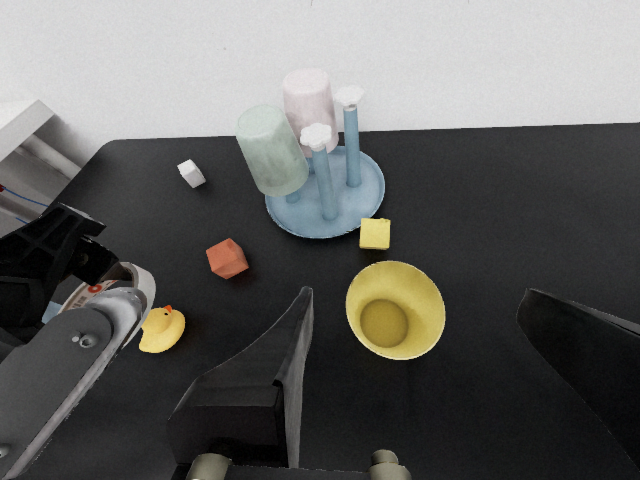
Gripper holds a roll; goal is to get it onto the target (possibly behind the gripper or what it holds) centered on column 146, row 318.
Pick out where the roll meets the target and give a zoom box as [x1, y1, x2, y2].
[40, 250, 220, 430]
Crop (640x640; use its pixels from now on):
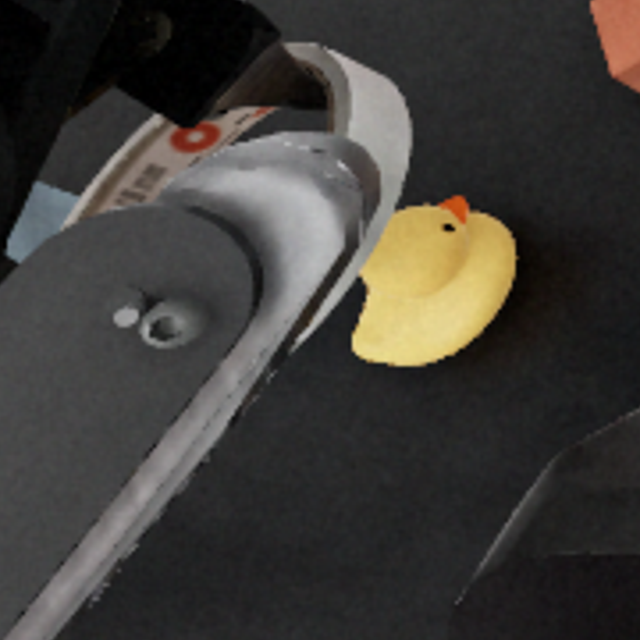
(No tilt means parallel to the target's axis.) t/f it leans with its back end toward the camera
false
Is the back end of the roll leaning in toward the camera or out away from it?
away
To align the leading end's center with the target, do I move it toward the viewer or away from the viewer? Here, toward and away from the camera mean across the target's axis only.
away
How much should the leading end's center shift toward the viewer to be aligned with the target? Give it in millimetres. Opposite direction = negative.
-2
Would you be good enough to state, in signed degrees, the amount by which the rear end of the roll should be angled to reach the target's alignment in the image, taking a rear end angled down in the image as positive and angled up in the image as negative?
+2°
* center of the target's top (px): x=380, y=243
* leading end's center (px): x=264, y=222
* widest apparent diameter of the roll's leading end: 418 px
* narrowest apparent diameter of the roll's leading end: 203 px
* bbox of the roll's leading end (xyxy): [105, 70, 414, 417]
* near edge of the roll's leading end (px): x=380, y=247
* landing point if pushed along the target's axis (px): x=383, y=249
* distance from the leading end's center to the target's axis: 2 mm
